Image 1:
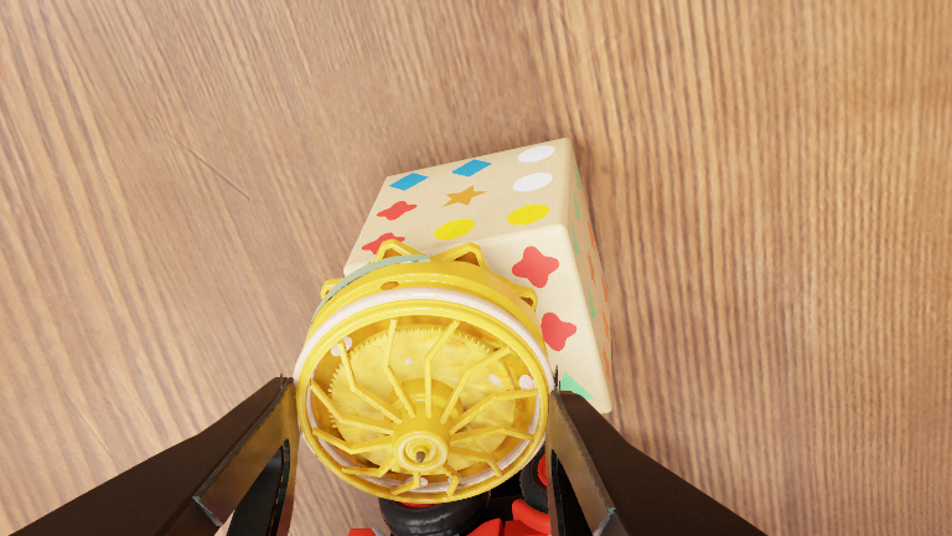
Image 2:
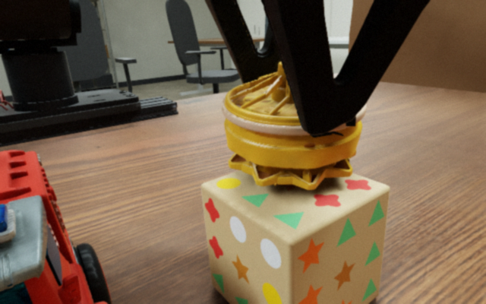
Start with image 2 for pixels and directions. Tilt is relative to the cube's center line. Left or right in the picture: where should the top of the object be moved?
Left
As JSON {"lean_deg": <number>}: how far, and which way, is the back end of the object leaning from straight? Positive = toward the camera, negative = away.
{"lean_deg": 6}
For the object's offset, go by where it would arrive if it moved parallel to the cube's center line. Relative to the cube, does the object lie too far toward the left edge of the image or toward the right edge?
It lies too far toward the left edge.
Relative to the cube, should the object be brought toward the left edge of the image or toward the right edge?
It should be brought toward the right edge.
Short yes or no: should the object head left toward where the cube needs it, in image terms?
No
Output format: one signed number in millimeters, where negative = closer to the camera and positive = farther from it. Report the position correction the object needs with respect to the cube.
-12.0
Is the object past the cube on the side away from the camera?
Yes
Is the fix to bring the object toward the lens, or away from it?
Toward the lens, 12.0 mm.
